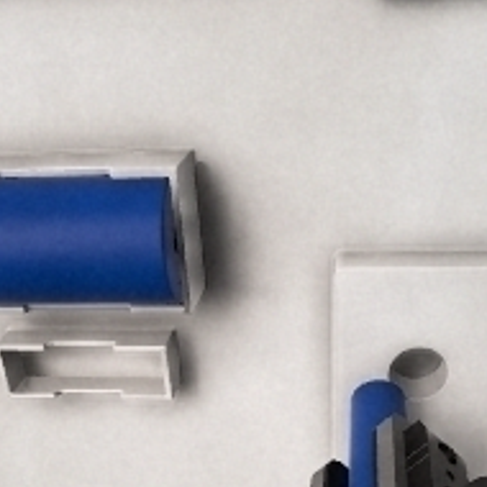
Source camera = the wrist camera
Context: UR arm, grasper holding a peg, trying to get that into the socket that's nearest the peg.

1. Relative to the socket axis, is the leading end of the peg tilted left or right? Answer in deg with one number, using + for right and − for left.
0

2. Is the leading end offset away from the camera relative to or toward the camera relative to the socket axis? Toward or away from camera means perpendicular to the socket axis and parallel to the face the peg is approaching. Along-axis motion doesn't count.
away

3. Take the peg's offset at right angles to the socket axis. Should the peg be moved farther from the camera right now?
No

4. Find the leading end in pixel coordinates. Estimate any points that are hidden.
(378, 401)

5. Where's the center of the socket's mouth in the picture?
(418, 374)

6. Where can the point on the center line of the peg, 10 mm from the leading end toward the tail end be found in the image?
(378, 422)

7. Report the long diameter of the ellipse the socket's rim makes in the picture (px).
60

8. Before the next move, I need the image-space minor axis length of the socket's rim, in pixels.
52

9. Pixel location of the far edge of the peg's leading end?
(379, 423)

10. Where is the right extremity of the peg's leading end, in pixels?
(406, 399)

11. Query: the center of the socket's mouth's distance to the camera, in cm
22.4 cm

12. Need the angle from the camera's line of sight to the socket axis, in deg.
27

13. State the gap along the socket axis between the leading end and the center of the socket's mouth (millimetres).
3

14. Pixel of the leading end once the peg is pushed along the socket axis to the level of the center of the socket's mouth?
(377, 397)
